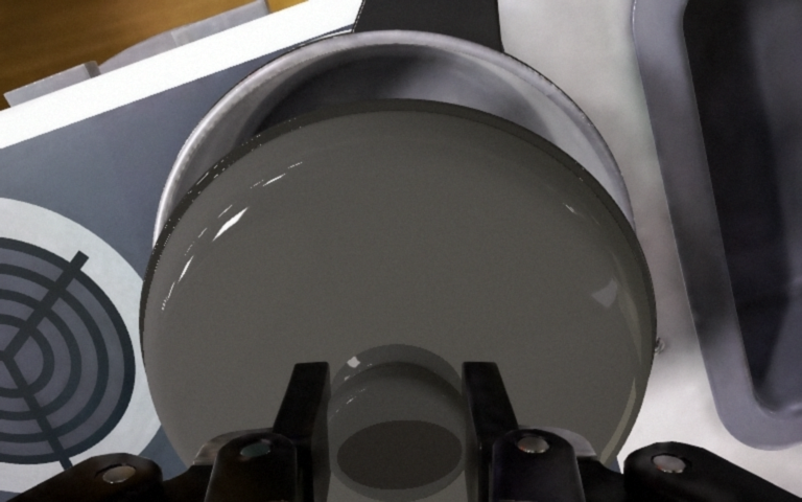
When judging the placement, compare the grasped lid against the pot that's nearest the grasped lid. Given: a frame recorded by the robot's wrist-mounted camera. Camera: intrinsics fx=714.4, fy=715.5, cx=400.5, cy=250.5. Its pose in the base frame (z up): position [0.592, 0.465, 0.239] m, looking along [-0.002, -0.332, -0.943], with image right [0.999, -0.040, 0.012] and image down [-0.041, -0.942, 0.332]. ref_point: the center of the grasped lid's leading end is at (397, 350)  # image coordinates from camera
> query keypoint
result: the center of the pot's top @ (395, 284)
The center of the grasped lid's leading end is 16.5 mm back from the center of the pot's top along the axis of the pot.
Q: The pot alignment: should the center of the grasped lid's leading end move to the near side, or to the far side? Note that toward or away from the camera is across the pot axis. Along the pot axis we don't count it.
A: Near side
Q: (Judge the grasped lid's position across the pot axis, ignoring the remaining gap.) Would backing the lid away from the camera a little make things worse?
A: Yes
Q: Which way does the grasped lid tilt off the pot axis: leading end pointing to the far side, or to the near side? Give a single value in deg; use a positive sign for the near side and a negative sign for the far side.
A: 5
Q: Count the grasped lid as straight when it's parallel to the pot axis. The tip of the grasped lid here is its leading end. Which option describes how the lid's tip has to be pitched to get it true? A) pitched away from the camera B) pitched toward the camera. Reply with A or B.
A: A
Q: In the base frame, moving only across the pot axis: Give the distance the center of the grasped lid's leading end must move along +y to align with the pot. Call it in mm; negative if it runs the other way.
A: 10
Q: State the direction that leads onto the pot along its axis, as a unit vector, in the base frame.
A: [0.00, 0.00, -1.00]
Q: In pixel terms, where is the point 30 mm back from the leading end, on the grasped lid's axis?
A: (396, 430)
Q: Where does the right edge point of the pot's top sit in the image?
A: (638, 280)
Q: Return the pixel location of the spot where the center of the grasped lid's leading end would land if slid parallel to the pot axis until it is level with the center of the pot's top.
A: (397, 321)
